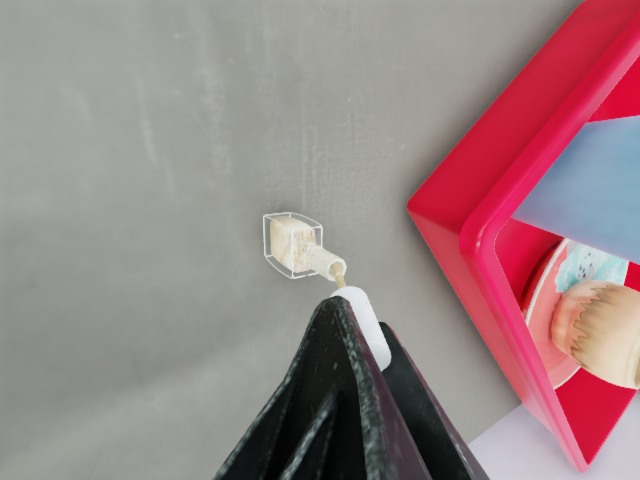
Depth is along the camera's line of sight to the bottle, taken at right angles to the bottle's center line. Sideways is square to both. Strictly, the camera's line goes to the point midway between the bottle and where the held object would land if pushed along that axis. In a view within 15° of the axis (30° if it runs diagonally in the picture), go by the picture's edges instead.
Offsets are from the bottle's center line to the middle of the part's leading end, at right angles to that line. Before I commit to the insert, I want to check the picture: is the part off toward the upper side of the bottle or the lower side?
It's off toward the upper side in the picture.
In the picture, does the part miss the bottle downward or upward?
It misses upward in the picture.
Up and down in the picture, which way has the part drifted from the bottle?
Up
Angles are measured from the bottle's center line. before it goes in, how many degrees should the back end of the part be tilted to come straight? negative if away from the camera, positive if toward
-13°
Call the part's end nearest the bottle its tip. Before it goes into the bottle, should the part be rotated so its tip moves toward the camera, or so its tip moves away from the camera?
It should be rotated so its tip moves toward the camera.
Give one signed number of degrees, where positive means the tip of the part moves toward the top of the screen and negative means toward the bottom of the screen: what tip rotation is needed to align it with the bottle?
-21
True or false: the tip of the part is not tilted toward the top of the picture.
False
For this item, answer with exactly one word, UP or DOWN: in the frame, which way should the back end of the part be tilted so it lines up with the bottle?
UP
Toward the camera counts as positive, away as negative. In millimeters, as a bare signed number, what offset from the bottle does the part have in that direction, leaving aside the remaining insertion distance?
5.6
